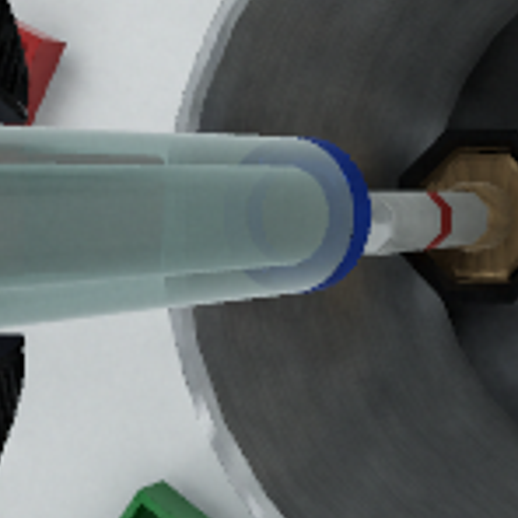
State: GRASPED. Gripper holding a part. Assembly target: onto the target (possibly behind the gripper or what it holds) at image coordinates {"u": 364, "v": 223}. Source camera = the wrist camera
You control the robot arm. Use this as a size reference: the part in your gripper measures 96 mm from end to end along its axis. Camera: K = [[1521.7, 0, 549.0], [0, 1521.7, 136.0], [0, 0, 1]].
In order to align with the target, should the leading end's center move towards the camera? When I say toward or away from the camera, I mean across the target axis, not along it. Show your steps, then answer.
Leading end at (305, 214), target at (364, 223)
Gap along the axis ≈ 14.2 mm
Pushed straight on, it lands at (334, 213)
Its miss has a component of 29.5 px away from the camera
Scale that way ≈ 4.97 px/mm
Offset = 29.5 / 4.97 = 5.9 mm
So: yes
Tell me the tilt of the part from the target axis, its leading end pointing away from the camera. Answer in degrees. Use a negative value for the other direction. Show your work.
Leading end at (305, 214)
50 mm back along its center line: (121, 221)
If it were straight, that would be at (178, 218)
The difference has a component of 59.7 px away from the camera
At about 6.08 px/mm, that's 59.7 / 6.08 = 9.8 mm
Its tail end leans asin(9.8 / 50) = 11° that way, so its leading end points towards the camera
So: -11
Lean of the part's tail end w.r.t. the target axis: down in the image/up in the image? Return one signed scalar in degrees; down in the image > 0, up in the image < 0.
0
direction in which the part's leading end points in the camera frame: [0.41, 0.02, 0.91]
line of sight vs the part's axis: 33 degrees
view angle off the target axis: 20 degrees
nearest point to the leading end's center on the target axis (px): (337, 224)
